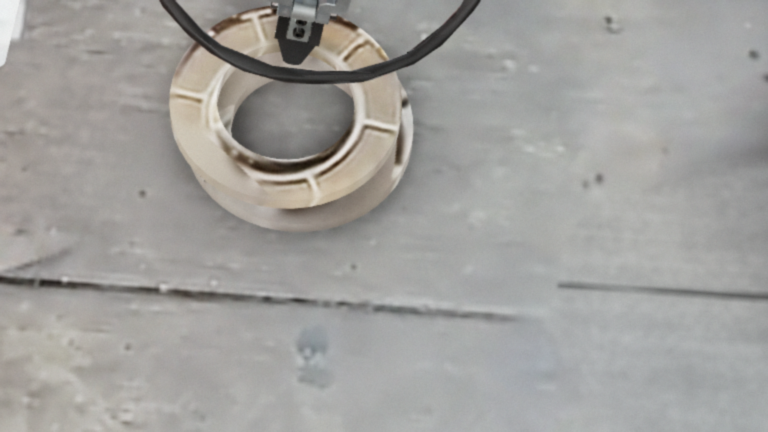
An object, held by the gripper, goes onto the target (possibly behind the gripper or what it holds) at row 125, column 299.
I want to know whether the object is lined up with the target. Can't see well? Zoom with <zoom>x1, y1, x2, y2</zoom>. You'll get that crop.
<zoom>40, 0, 440, 400</zoom>
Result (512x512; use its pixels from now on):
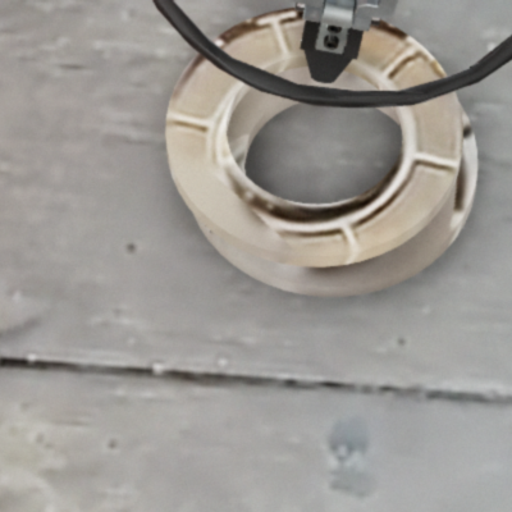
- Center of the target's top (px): [331, 160]
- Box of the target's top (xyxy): [184, 38, 477, 286]
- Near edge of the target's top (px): [332, 288]
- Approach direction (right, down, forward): [-0.02, 0.51, 0.86]
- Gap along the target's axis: 13.9 mm
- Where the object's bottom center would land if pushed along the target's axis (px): [315, 160]
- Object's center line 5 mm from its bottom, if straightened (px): [314, 131]
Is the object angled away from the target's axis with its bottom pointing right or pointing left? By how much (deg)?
1.0 degrees left
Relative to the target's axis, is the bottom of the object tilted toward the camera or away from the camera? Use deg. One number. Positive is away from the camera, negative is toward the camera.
-0.2
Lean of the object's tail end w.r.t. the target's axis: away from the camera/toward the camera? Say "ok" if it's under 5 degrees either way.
ok
